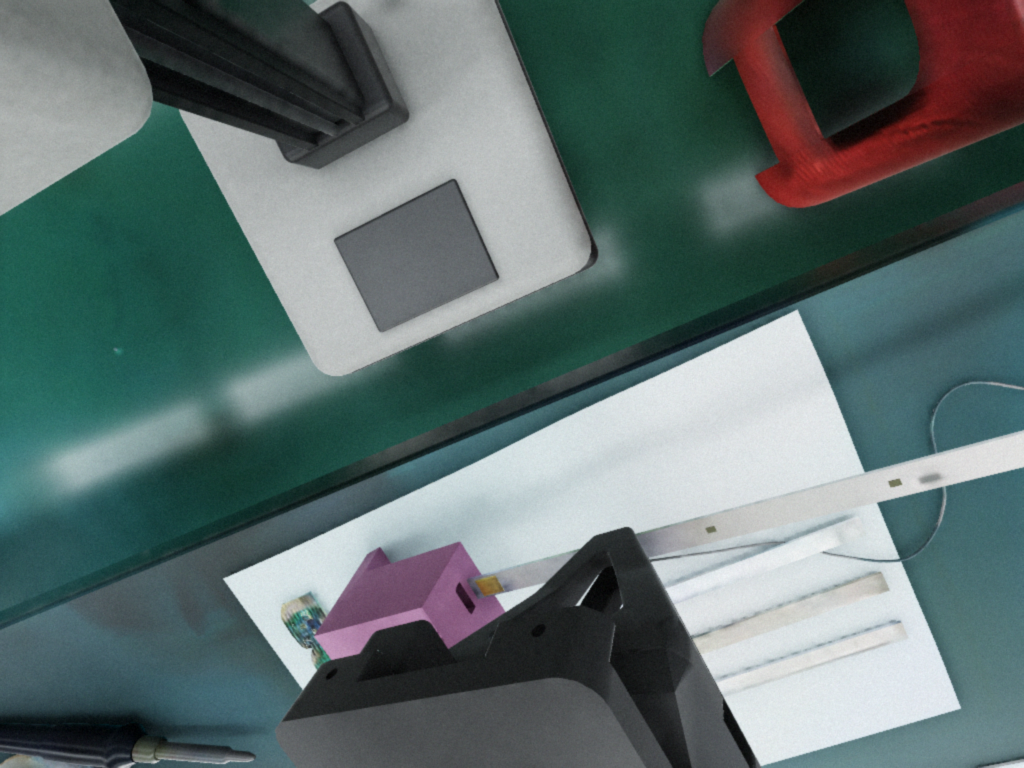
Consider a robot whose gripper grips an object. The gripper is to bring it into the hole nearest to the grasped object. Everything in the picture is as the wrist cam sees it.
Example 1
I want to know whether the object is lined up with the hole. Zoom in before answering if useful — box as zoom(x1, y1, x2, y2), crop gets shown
zoom(430, 540, 540, 650)
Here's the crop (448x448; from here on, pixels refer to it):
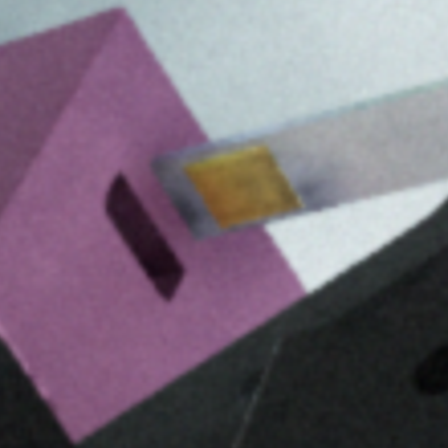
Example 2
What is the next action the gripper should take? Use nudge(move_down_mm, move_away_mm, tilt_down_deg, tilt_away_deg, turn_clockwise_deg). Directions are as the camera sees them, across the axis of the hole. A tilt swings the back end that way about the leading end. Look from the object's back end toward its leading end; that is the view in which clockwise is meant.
nudge(2.7, -5.4, -1, 0, -1)
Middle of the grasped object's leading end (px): (175, 198)
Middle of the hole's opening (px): (143, 238)
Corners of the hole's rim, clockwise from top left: (119, 170), (185, 270), (168, 307), (100, 205)
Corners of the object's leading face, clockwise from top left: (154, 156), (201, 231), (196, 241), (149, 165)
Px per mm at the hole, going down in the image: 11.6
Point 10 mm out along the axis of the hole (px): (230, 215)
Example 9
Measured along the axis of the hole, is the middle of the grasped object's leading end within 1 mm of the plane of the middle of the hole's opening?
Yes
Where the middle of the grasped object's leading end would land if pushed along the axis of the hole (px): (171, 199)
